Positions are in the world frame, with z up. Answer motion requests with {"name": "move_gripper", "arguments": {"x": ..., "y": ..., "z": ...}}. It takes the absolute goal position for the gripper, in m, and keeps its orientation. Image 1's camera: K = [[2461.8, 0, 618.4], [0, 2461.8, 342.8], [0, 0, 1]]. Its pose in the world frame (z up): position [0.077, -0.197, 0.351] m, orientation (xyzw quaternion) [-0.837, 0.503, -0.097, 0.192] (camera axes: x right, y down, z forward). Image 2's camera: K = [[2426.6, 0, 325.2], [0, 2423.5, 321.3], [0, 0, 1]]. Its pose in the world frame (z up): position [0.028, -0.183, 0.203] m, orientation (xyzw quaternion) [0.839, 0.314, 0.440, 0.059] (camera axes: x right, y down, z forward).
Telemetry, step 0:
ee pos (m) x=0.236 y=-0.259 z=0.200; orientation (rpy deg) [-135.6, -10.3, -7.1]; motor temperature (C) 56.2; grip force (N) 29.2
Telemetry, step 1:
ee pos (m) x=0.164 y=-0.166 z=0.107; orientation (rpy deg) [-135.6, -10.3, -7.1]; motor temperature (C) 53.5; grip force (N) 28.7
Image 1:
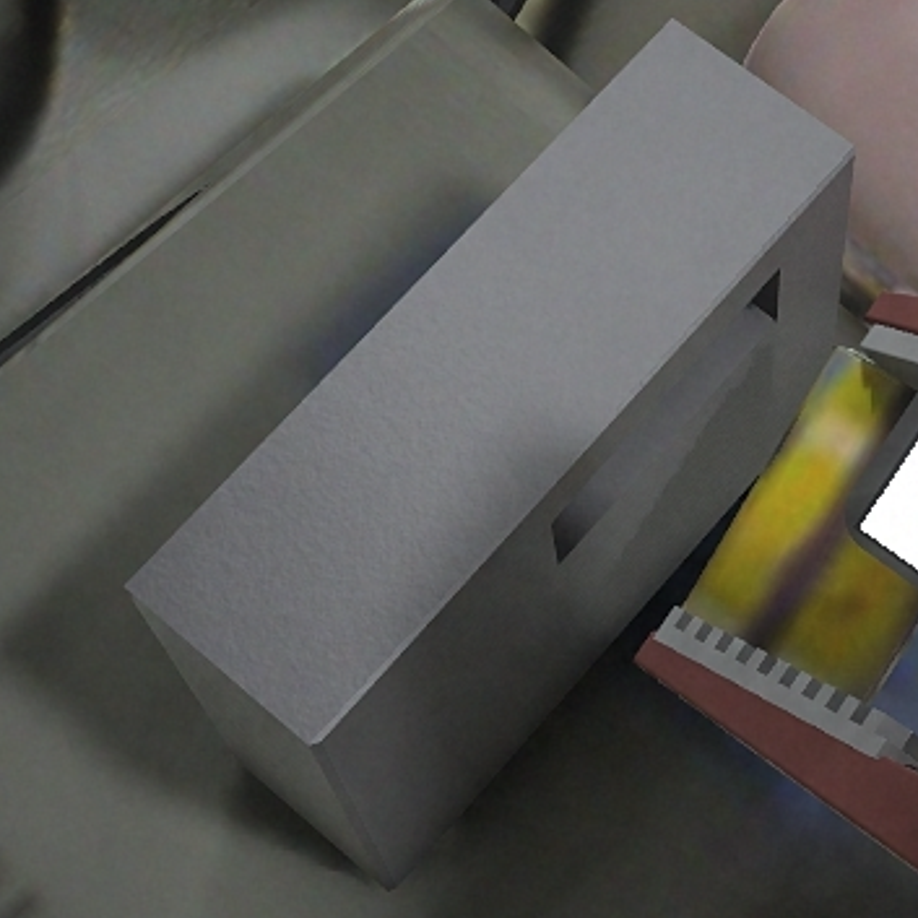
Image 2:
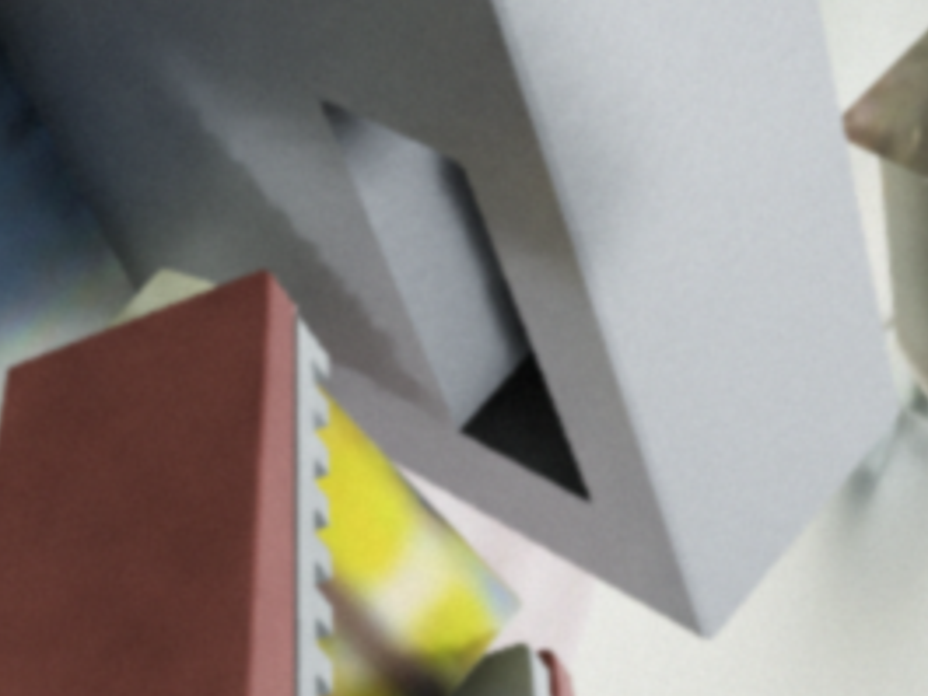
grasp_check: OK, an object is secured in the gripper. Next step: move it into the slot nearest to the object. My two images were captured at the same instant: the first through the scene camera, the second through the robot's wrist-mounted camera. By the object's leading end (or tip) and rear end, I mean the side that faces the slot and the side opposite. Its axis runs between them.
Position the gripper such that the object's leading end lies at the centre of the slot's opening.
{"name": "move_gripper", "arguments": {"x": 0.166, "y": -0.153, "z": 0.107}}
